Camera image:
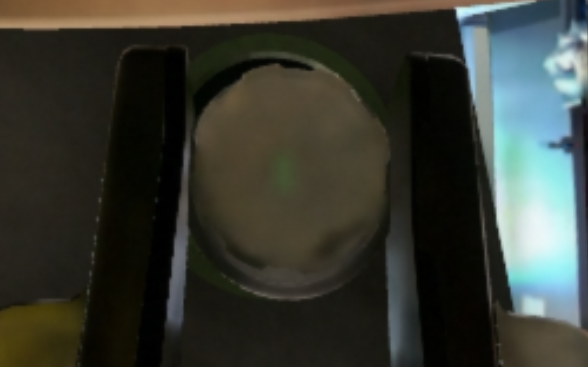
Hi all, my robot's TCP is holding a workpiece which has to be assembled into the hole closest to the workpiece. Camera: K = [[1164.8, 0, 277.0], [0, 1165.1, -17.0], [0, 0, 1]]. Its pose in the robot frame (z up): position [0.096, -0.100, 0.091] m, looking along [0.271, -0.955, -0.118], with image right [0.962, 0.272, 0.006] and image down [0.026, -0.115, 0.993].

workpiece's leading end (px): (288, 185)
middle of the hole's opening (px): (271, 164)
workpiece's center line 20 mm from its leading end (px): (288, 174)
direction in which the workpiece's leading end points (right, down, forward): [0.01, 0.22, 0.97]

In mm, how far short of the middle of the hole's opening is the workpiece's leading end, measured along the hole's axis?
Can't tell exactly when looking along the axis: roughly 0 to 11 mm. A side view would help.
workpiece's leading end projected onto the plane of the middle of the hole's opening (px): (288, 181)
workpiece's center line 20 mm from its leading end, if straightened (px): (291, 196)

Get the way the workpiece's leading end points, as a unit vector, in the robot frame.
[0.28, -0.95, 0.11]

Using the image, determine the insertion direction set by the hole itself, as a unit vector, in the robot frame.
[0.27, -0.96, 0.00]

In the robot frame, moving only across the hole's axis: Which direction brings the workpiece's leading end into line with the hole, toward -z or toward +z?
-z

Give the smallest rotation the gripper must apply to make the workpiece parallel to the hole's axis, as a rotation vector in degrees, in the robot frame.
[6, 2, -1]

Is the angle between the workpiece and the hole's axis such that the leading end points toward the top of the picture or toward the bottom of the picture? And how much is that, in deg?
down, 6 deg

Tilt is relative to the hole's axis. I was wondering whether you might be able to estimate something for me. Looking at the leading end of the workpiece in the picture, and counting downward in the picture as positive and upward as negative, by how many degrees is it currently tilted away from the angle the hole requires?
+6°

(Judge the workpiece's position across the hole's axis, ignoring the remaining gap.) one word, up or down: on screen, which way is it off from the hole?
down

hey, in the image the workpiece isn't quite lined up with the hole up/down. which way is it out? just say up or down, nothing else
down
